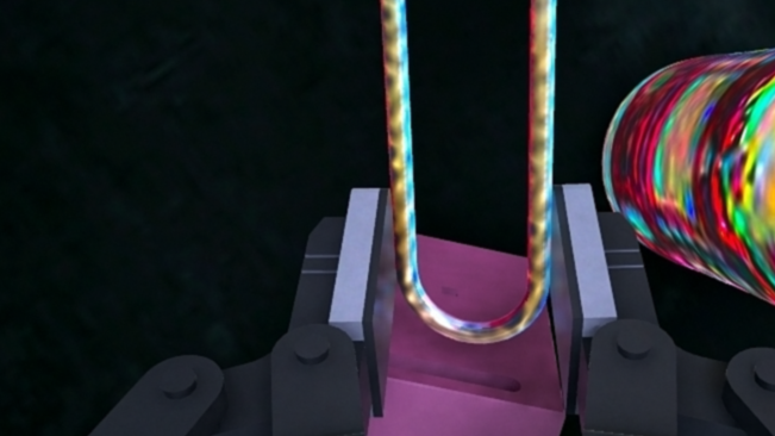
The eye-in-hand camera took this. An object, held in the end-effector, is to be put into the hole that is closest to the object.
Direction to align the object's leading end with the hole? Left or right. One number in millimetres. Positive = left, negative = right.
4.0
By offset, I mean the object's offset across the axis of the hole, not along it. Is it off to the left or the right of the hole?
right
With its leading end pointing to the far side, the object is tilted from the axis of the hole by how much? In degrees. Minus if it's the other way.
3
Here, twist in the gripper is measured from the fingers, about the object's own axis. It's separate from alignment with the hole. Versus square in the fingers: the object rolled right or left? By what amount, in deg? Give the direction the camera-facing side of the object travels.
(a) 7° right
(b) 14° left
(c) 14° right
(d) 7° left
b
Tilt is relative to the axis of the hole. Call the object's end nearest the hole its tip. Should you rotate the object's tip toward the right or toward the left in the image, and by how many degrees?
Toward the left, 16°
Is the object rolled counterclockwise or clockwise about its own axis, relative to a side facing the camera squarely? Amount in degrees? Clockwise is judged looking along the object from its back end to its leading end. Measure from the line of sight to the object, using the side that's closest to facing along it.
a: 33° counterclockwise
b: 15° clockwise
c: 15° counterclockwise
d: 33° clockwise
b
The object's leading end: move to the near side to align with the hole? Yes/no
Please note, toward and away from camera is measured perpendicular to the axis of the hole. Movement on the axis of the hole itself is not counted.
No
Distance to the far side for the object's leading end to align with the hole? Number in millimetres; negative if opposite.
2.8
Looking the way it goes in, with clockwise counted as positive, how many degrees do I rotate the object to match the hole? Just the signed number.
-13
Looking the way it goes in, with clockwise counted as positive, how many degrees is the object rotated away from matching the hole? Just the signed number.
+13
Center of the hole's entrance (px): (446, 371)
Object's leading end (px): (474, 341)
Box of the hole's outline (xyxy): [369, 349, 521, 393]
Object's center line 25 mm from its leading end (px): (468, 224)
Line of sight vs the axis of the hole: 59°
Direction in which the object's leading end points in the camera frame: [0.05, 0.91, 0.41]
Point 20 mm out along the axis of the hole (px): (468, 284)
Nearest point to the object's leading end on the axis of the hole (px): (457, 330)
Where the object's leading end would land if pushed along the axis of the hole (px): (463, 383)
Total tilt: 16°
